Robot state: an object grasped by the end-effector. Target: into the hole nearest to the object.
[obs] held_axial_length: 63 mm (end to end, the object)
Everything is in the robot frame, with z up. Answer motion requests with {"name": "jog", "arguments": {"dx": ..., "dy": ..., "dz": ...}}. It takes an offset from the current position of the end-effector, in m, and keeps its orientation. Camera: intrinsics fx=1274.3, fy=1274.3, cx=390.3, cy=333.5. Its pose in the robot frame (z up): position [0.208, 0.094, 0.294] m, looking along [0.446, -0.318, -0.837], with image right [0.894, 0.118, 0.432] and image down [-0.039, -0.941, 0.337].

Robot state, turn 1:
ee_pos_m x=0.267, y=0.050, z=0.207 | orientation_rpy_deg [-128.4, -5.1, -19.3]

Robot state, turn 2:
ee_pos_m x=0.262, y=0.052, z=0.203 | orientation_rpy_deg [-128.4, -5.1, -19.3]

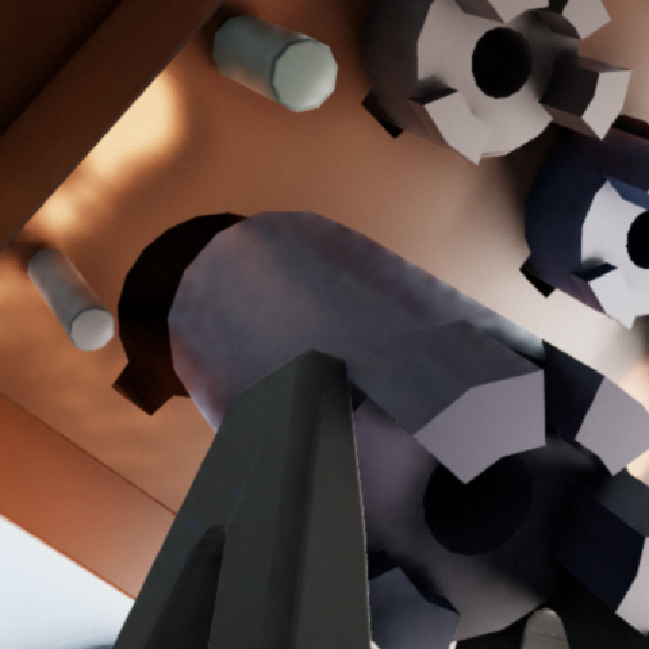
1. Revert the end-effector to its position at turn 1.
{"name": "jog", "arguments": {"dx": 0.005, "dy": -0.002, "dz": 0.004}}
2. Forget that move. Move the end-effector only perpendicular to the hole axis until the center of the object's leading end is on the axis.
{"name": "jog", "arguments": {"dx": 0.004, "dy": -0.013, "dz": 0.000}}
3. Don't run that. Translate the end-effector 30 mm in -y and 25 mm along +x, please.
{"name": "jog", "arguments": {"dx": 0.025, "dy": -0.030, "dz": 0.000}}
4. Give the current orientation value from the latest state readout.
[-128.4, -5.1, -19.3]
